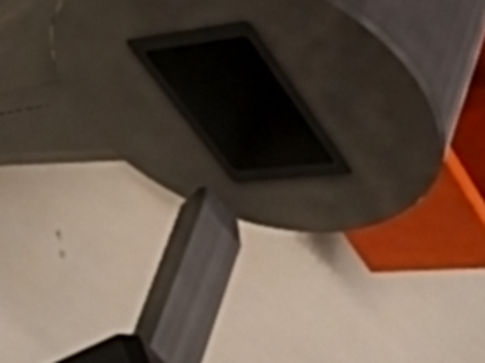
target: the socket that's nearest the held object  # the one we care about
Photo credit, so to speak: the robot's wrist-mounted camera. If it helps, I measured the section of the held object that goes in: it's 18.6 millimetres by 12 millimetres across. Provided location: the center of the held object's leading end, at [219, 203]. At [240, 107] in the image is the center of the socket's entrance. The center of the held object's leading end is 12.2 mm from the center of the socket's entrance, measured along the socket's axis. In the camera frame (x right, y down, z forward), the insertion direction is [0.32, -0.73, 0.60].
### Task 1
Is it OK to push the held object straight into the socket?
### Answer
Not yet. Tilt the held object's tail end 3 degrees left, pivoting on its leading end. Shift the held object 2 mm left. Then push it straight in.
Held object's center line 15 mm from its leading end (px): [175, 325]
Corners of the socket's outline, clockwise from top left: [143, 51], [246, 35], [335, 162], [234, 171]
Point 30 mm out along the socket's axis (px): [137, 336]
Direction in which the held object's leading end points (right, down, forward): [0.27, -0.75, 0.60]
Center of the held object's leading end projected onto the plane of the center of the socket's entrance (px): [257, 116]
